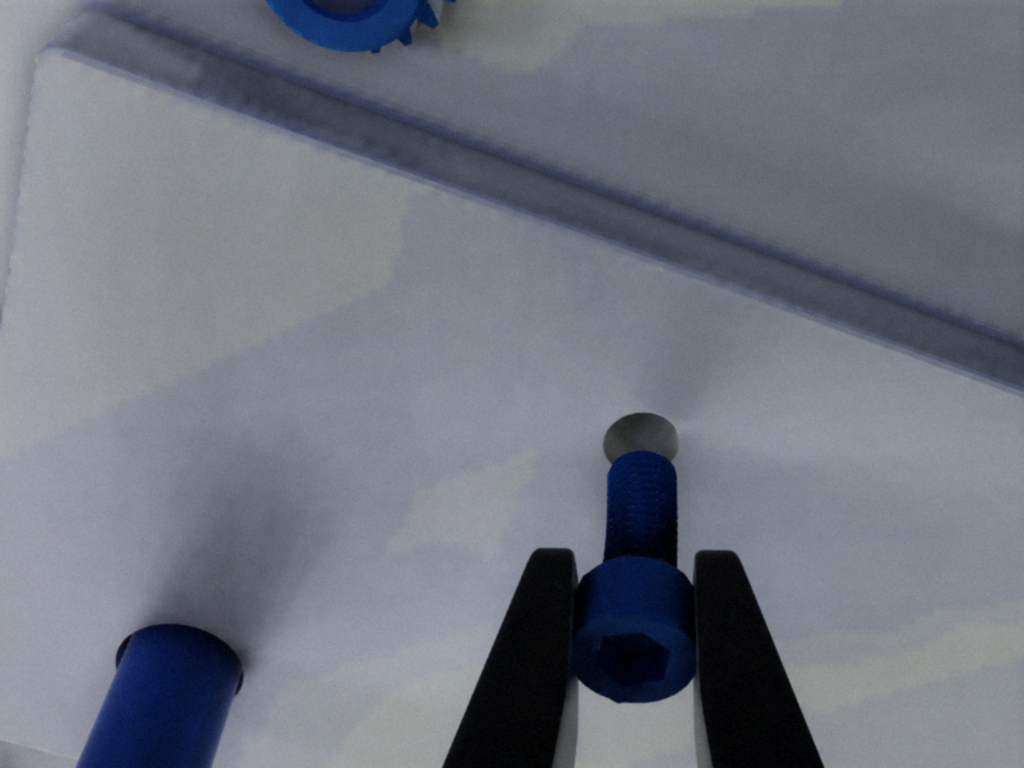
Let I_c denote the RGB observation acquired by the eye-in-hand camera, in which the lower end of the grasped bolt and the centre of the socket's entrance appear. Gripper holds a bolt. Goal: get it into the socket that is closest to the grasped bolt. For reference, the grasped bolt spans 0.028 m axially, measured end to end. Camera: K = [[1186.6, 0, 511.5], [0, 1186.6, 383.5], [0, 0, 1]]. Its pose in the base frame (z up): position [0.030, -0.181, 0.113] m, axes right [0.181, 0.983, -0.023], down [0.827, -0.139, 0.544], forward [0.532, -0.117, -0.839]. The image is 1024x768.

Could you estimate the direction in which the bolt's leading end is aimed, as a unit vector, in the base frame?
[-0.01, 0.10, -1.00]
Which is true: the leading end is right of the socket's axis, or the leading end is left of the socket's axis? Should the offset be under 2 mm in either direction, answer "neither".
neither
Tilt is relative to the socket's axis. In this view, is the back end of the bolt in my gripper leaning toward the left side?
Yes
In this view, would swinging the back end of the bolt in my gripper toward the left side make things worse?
Yes
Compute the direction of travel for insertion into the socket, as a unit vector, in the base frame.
[0.00, 0.00, -1.00]
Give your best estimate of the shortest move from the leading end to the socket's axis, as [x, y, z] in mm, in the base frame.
[0.7, 0.3, 0.0]
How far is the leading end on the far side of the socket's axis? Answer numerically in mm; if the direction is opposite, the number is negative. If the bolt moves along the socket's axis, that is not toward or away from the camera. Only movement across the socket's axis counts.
-0.7
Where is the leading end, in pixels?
[642, 474]
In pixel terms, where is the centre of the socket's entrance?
[641, 444]
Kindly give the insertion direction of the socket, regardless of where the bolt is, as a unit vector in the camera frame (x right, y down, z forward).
[0.02, -0.54, 0.84]
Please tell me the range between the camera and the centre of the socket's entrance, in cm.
14.2 cm
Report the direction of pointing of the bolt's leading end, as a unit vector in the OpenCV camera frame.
[0.12, -0.56, 0.82]
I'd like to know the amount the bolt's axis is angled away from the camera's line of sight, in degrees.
38°
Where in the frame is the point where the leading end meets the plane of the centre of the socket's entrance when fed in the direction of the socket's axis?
[638, 439]
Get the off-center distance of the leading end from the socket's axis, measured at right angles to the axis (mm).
0.8 mm
